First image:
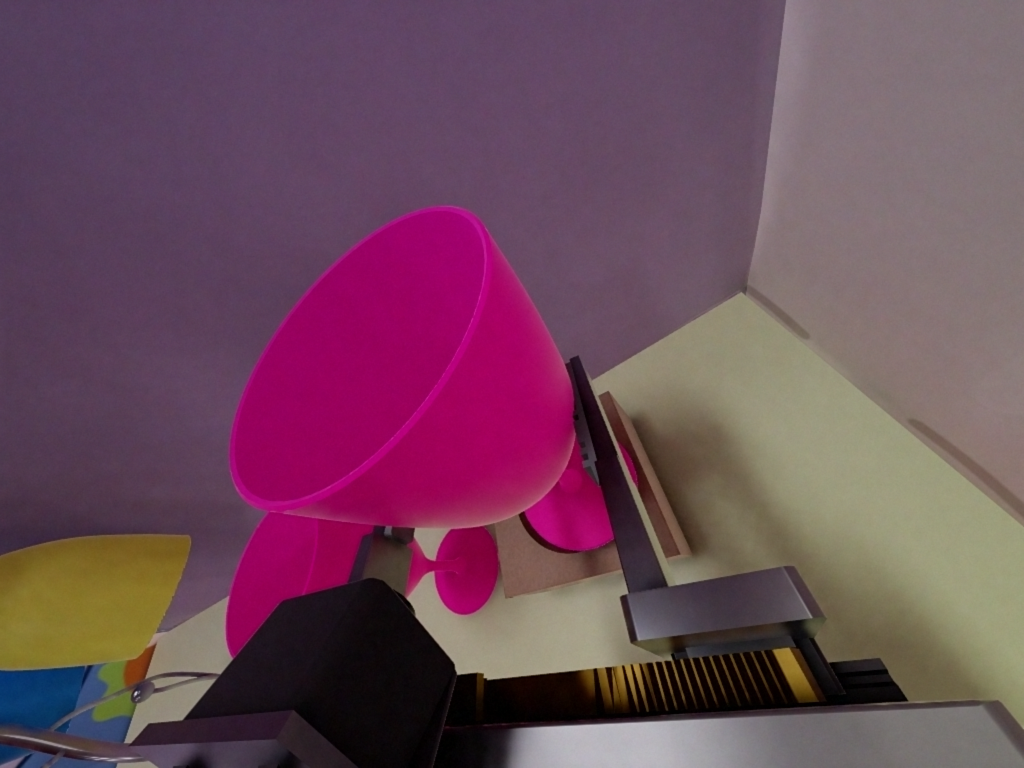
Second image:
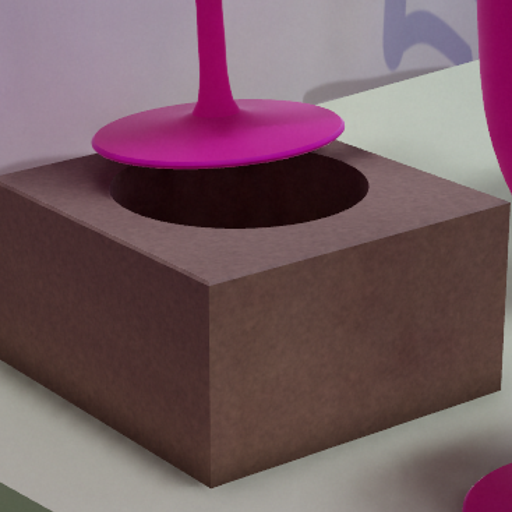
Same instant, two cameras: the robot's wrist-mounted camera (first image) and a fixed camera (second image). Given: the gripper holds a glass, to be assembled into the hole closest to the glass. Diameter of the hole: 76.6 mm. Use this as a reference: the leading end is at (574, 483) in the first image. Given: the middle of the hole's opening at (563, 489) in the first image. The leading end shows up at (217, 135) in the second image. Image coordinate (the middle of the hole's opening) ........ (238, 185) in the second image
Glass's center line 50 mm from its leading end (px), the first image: (543, 462)
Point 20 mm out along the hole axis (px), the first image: (550, 484)
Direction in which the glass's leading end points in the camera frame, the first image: [0.47, 0.45, 0.76]
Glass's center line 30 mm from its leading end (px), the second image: (211, 36)
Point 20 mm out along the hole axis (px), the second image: (238, 119)
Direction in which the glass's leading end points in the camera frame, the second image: [0.08, 0.94, 0.33]
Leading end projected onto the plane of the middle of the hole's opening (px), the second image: (217, 173)
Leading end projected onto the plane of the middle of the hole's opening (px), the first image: (581, 486)
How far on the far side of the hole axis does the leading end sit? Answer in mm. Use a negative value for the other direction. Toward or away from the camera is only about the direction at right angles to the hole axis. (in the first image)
-11.1
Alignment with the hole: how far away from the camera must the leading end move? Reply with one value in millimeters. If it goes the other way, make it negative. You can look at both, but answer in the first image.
11.1
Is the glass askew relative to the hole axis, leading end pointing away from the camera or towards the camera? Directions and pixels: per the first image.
Away
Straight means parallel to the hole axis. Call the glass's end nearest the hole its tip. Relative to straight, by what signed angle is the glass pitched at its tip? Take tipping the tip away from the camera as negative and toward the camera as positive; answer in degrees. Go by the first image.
-3°
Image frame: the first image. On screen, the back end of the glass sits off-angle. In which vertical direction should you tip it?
Down
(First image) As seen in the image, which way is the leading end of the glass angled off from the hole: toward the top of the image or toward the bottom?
bottom
